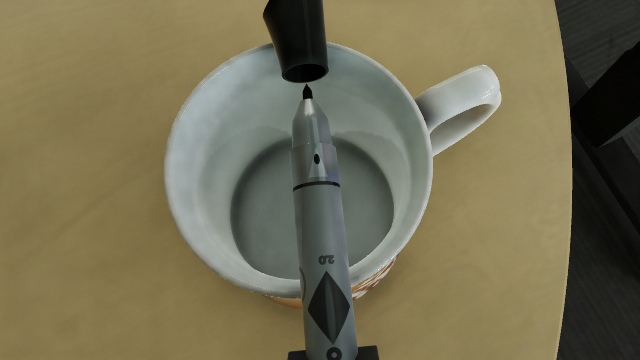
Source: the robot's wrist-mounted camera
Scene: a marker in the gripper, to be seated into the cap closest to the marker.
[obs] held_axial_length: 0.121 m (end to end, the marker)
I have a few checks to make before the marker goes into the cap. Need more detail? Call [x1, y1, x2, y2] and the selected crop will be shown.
[240, 30, 370, 160]
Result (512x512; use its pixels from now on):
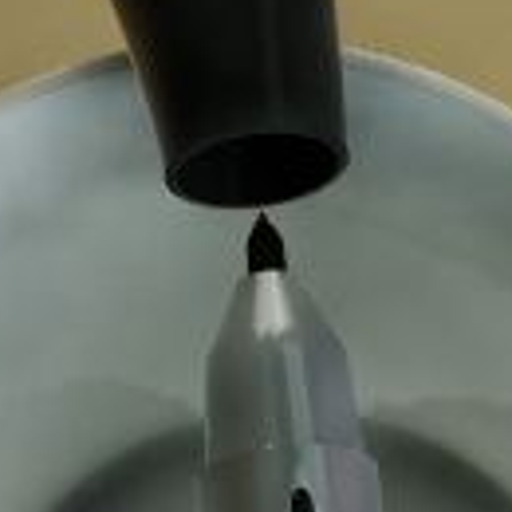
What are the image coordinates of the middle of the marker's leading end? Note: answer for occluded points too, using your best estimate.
(261, 210)
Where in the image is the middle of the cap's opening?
(257, 169)
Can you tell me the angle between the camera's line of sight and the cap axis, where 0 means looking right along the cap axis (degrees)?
64
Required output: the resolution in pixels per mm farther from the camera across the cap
5.1
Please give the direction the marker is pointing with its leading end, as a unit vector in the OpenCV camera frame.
[-0.09, -0.95, 0.28]
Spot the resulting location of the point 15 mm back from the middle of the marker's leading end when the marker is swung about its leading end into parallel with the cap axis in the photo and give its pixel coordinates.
(280, 375)
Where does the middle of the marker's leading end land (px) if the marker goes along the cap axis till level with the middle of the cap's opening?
(256, 161)
